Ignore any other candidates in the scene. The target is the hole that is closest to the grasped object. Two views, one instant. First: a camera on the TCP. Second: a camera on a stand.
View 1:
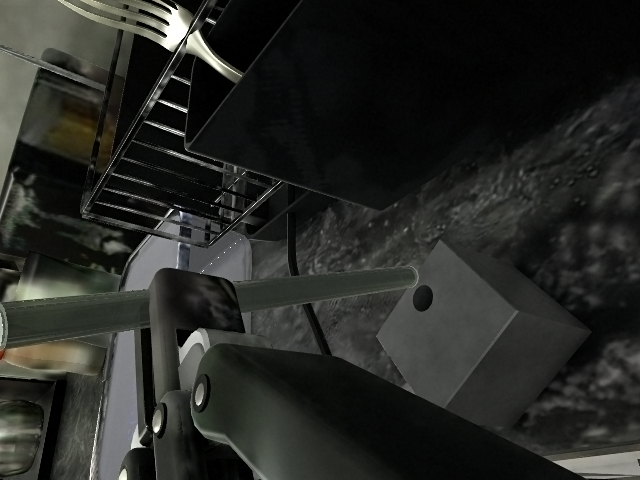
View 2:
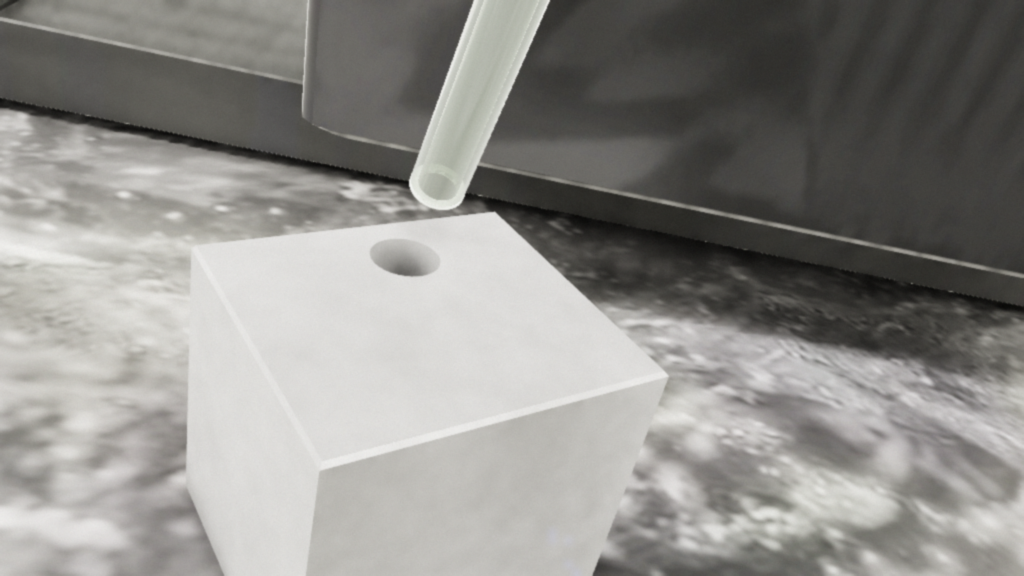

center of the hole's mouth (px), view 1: (422, 298)
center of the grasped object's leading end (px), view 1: (408, 276)
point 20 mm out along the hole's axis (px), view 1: (390, 289)
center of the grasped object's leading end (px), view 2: (436, 188)
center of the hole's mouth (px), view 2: (405, 257)
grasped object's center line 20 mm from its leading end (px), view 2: (470, 103)
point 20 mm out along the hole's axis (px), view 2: (423, 151)
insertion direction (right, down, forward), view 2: [-0.21, 0.83, 0.52]
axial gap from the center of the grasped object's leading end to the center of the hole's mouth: 11 mm
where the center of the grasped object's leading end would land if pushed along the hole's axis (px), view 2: (427, 240)
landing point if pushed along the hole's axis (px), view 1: (425, 281)
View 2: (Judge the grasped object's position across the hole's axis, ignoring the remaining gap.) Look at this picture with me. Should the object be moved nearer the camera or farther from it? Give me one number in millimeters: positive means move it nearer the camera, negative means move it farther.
+7 mm
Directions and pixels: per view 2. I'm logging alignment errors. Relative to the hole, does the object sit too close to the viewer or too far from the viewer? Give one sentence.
It sits too far from the viewer.
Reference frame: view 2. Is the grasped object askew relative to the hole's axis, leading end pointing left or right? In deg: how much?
8° left
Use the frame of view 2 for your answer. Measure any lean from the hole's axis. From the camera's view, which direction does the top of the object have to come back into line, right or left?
Left
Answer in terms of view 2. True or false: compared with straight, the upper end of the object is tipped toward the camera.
True
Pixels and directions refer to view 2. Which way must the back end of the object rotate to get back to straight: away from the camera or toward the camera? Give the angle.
Away from the camera, 20°
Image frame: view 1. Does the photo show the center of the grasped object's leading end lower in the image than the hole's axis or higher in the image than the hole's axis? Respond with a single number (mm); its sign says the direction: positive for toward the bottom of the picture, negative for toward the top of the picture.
-8
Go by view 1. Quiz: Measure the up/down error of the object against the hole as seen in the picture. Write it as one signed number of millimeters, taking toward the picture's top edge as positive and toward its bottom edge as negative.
+8 mm
